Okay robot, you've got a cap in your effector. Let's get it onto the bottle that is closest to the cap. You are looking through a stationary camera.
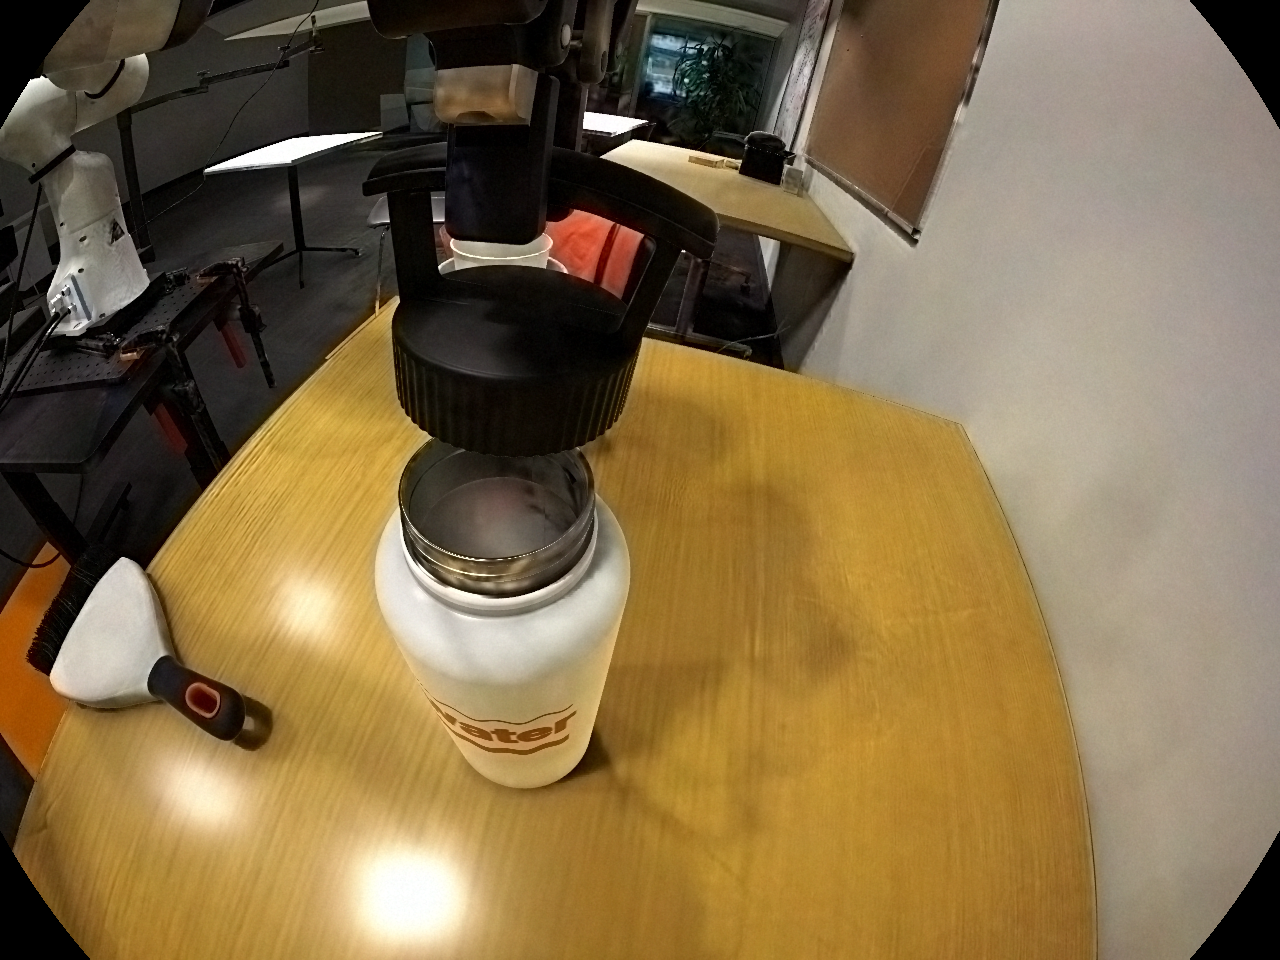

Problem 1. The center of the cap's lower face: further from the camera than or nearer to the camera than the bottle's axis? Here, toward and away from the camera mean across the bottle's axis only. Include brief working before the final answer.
Leading end at (512, 380), bottle at (495, 479)
Gap along the axis ≈ 20.7 mm
Pushed straight on, it lands at (512, 433)
Its miss has a component of 44.9 px further from the camera
Scale that way ≈ 2.23 px/mm
Offset = 44.9 / 2.23 = 20.1 mm
So: Further

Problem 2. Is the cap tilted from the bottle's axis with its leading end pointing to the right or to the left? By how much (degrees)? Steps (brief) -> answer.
Leading end at (512, 380)
30 mm back along its center line: (521, 287)
If it were straight, that would be at (513, 286)
The difference has a component of 7.8 px to the right
At about 3.82 px/mm, that's 7.8 / 3.82 = 2.0 mm
Its back end leans asin(2.0 / 30) = 4° that way, so its leading end points to the left
So: Left, 4°
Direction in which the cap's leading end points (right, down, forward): [-0.22, 0.69, 0.68]
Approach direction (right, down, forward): [-0.15, 0.70, 0.70]
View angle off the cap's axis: 55°
